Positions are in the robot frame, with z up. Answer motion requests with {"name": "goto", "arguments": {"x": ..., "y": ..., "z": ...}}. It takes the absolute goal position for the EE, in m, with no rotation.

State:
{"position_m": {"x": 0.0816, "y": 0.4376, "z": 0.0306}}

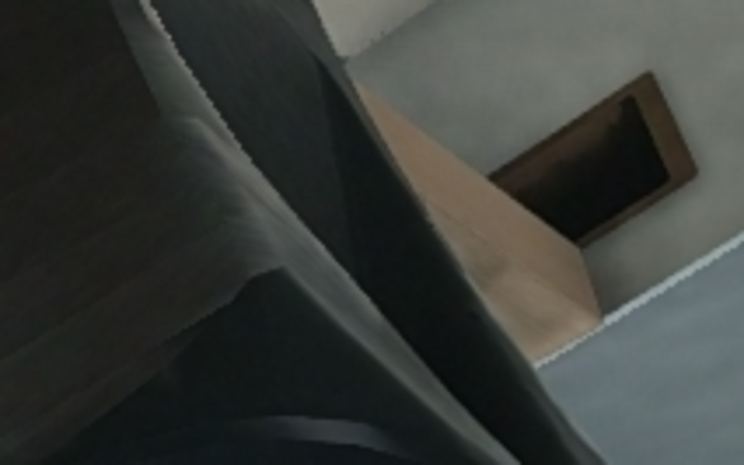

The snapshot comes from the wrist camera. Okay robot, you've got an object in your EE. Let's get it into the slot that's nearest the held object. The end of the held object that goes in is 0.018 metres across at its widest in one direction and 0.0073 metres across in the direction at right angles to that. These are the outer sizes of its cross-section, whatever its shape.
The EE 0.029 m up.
{"name": "goto", "arguments": {"x": 0.0816, "y": 0.4376, "z": 0.0596}}
